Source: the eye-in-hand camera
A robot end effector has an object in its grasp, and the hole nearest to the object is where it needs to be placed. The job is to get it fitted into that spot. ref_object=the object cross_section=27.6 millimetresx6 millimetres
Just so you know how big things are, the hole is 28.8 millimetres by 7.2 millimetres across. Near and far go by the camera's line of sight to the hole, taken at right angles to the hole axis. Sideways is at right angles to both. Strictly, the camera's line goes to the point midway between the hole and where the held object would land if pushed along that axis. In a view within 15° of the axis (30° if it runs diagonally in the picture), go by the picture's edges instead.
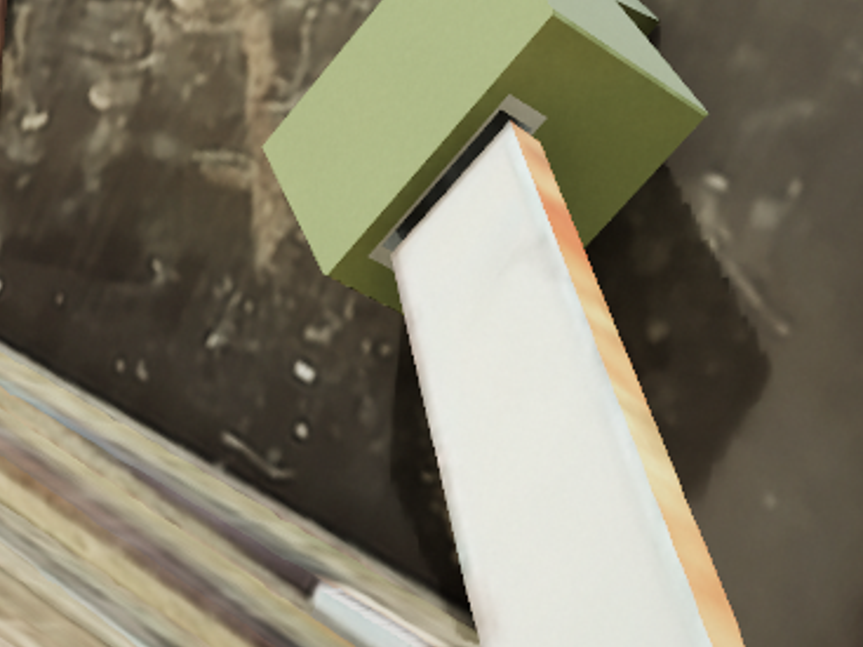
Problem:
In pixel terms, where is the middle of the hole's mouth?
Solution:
(456,188)
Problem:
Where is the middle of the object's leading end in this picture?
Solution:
(464,199)
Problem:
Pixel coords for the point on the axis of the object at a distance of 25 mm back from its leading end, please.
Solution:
(489,279)
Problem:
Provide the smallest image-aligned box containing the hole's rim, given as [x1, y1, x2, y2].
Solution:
[381, 109, 532, 263]
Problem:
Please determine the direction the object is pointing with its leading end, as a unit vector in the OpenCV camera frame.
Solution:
[-0.05, -0.49, 0.87]
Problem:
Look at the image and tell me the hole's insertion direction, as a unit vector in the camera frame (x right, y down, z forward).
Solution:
[-0.26, -0.59, 0.76]
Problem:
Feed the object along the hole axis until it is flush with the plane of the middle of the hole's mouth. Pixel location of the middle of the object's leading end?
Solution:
(442,163)
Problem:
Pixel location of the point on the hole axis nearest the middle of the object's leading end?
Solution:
(478,224)
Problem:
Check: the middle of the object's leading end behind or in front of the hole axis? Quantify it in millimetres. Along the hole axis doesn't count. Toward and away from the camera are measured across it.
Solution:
5.8 mm in front
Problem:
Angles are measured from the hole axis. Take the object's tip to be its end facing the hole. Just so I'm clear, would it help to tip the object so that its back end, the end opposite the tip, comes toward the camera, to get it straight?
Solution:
No
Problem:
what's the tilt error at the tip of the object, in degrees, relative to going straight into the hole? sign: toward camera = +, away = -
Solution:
-14°
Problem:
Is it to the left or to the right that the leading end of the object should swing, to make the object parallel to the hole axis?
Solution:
Left
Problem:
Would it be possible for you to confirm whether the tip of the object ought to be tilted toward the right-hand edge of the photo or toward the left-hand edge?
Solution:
It ought to be tilted toward the left-hand edge.
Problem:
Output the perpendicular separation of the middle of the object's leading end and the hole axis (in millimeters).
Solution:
5.8
